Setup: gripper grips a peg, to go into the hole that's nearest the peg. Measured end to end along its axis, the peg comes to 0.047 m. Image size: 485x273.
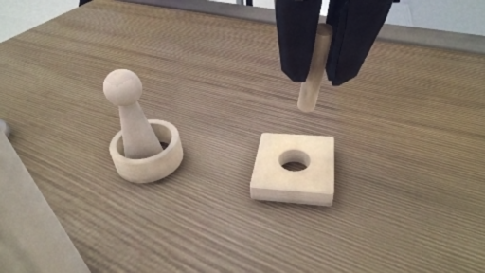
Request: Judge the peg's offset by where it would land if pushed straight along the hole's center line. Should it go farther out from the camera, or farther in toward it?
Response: Farther in toward the camera, 5.5 mm.

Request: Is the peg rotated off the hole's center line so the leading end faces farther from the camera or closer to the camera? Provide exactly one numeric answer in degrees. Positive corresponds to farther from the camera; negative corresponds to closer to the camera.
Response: 11

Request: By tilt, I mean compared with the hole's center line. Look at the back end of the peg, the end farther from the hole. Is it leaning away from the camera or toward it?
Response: Toward it

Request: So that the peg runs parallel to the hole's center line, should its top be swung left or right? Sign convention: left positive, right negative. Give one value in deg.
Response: 7

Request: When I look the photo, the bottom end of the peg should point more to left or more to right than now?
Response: right

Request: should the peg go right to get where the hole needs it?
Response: no

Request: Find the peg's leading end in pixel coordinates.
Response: [306, 106]

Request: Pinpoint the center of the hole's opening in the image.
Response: [294, 159]

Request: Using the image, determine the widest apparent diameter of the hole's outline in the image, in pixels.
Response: 32

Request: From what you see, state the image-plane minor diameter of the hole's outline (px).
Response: 22

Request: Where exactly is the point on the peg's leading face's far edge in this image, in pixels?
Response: [306, 100]

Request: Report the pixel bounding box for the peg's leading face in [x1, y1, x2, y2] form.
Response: [297, 100, 314, 113]

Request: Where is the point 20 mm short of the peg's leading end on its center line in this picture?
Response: [312, 77]

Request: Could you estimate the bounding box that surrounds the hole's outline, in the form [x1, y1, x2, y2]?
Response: [278, 148, 310, 170]

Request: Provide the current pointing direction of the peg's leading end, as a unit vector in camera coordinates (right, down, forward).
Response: [-0.02, 0.62, 0.78]

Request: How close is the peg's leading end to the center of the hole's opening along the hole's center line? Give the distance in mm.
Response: 32.2 mm

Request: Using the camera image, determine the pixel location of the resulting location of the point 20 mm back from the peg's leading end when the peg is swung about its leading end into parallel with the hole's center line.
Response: [307, 72]

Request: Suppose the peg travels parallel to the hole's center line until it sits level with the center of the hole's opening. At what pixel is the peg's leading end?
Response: [303, 153]
